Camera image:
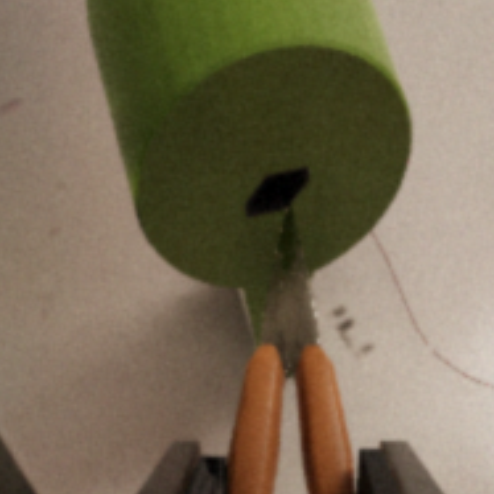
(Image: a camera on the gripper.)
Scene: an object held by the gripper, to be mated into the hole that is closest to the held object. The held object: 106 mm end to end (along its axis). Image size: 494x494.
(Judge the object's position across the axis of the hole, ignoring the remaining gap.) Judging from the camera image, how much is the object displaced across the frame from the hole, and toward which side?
1 mm toward the right

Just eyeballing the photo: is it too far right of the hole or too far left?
It's too far right.

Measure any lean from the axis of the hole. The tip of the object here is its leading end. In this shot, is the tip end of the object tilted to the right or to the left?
It's tilted to the right.
